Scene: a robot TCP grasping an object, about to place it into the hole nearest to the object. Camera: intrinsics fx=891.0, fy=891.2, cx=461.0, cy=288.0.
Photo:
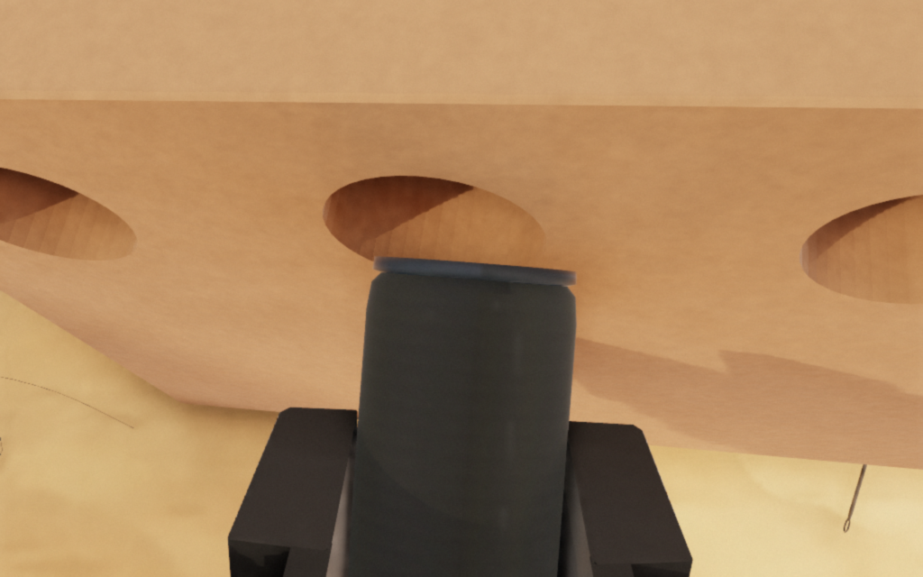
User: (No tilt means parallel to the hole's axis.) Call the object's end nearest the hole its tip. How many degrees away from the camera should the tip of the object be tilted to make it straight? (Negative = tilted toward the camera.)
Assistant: 23.0°
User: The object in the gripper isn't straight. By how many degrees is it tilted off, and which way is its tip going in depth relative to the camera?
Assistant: 23.0°, tip toward the camera
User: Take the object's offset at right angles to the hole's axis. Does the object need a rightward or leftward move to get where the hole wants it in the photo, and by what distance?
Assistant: Leftward, 4.5 mm
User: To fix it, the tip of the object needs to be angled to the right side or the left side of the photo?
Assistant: It needs to be angled to the right side.
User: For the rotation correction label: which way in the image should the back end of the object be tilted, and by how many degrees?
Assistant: Left, 4.3°
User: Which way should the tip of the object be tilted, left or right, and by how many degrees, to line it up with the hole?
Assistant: Right, 4.3 degrees
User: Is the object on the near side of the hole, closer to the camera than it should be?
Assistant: Yes
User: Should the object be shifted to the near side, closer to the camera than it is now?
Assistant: No
